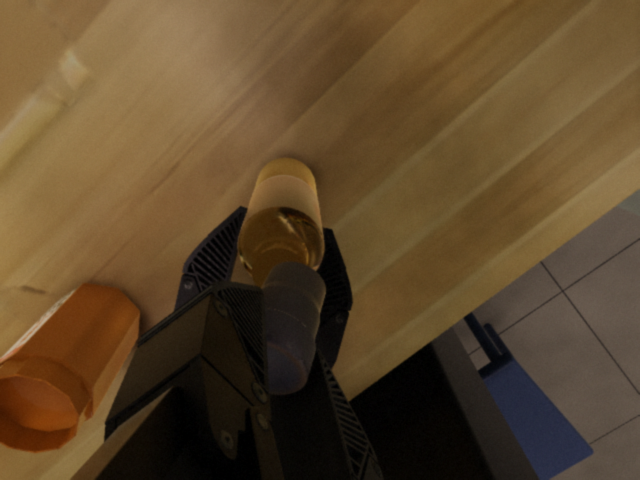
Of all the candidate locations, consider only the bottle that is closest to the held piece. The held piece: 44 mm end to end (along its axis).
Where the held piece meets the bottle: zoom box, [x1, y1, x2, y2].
[240, 210, 410, 380]
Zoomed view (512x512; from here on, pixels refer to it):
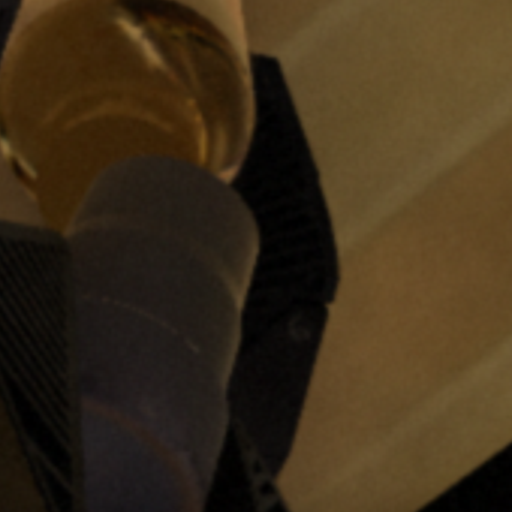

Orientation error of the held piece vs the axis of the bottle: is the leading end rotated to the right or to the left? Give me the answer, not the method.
Right

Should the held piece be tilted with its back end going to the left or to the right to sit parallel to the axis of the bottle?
Right

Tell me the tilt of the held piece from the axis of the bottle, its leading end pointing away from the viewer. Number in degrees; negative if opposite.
-16

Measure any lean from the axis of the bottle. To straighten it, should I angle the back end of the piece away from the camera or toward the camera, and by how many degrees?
Toward the camera, 16 degrees
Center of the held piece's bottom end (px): [171, 225]
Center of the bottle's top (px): [118, 189]
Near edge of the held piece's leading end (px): [169, 154]
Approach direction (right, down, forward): [-0.04, -0.38, 0.92]
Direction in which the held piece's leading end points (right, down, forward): [0.24, -0.59, 0.77]
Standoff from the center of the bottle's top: 9.9 mm
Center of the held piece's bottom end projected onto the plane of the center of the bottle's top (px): [171, 194]
